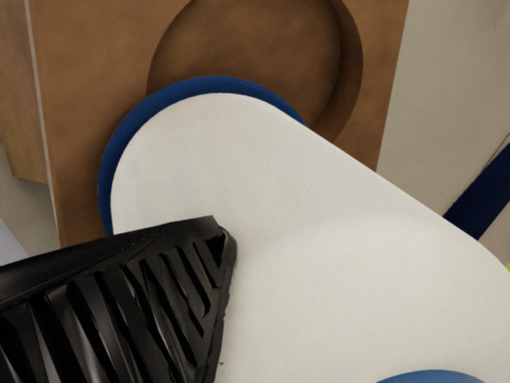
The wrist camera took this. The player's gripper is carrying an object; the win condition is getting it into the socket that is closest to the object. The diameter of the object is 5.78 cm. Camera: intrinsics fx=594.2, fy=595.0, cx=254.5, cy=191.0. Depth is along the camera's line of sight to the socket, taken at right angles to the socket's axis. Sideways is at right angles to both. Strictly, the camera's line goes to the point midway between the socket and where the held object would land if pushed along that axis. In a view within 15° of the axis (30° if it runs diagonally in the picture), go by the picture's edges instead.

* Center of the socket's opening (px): (261, 89)
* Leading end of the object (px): (212, 187)
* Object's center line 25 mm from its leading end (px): (234, 222)
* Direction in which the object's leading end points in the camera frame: [-0.26, -0.32, 0.91]
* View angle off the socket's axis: 31.3 degrees
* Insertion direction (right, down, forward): [-0.36, -0.50, 0.79]
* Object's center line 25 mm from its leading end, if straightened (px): (246, 242)
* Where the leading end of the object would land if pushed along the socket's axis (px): (199, 166)

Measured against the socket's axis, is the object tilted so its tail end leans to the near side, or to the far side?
Near side

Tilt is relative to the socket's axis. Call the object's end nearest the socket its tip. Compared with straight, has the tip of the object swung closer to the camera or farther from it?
farther

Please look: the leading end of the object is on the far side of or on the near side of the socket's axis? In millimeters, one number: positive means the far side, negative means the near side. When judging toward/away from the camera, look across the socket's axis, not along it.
6.8
